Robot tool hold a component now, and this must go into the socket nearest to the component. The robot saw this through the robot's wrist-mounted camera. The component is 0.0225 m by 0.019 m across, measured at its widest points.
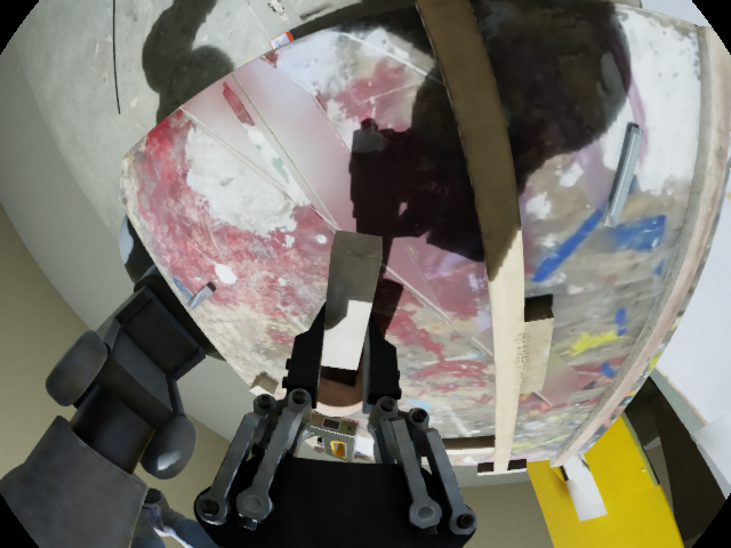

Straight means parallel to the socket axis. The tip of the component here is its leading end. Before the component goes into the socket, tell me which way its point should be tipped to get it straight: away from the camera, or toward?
Away
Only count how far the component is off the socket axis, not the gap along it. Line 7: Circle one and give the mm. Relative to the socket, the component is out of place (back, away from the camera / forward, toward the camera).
Back, away from the camera, 4.5 mm
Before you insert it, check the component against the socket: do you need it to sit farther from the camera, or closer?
Closer
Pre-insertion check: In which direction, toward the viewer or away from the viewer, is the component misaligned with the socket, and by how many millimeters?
Away from the viewer, 4.5 mm
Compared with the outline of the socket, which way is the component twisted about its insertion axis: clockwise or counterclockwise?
It's twisted counterclockwise.
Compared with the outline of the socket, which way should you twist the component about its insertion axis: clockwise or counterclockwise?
Twist it clockwise.
